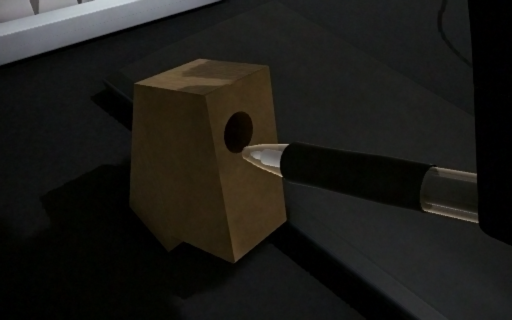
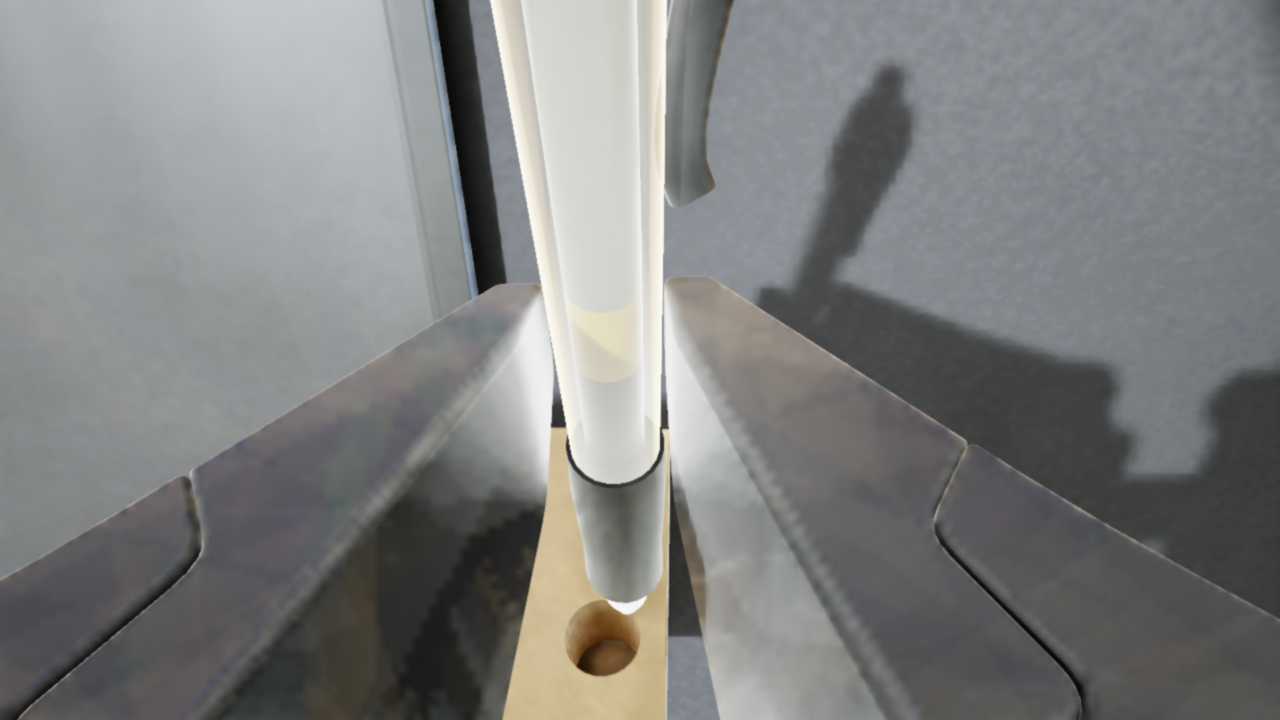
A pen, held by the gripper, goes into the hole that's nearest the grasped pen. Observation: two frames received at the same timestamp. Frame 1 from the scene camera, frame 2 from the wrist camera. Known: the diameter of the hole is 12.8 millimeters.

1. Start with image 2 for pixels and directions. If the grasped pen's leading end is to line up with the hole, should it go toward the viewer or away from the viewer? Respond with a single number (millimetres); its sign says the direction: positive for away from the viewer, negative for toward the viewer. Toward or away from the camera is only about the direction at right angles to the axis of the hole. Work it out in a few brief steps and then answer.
Image 2: leading end at (627, 603), hole at (602, 636)
Image 1: leading end at (246, 152), hole at (238, 132)
Let g be the gap along the axis, d the offset away from image 2's camera, and s the offset to the right in image 2
s ≈ 5.0 mm
In image 2 it looks 4.3 mm out along the axis: 0.33 g + 0.94 d - 0.05 s = 4.3
In image 1 it looks 3.3 mm out along the axis: 0.75 g + 0.44 d - 0.49 s = 3.3
Solving: g = 6.1 mm, d = 2.7 mm
Final answer: -2.7
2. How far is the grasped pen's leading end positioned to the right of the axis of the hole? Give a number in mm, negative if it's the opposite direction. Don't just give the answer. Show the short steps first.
Leading end at (627, 603), hole at (602, 636)
Gap along the axis ≈ 6.0 mm
Pushed straight in, it lands at (628, 616)
Its miss has a component of 29.3 px to the right
Scale that way ≈ 5.88 px/mm
Offset = 29.3 / 5.88 = 5.0 mm
Final answer: 5.0
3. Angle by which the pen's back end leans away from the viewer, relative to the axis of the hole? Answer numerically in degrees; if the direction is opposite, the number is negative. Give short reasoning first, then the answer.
If it were straight, the pen would be seen about 21° from end-on
It's seen about 18° from end-on
Its back end leans 21 - 18 = 3° toward the viewer, so its leading end points away from the viewer
Final answer: -3
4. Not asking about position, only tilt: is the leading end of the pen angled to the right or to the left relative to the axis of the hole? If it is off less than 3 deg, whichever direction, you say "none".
none
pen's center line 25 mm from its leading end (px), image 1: (316, 166)
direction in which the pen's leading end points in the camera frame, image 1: [-0.74, -0.15, 0.66]
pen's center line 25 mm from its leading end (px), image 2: (622, 546)
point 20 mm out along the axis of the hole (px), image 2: (593, 591)
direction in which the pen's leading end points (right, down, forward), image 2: [0.01, 0.57, 0.82]
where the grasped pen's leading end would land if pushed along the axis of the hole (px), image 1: (231, 148)
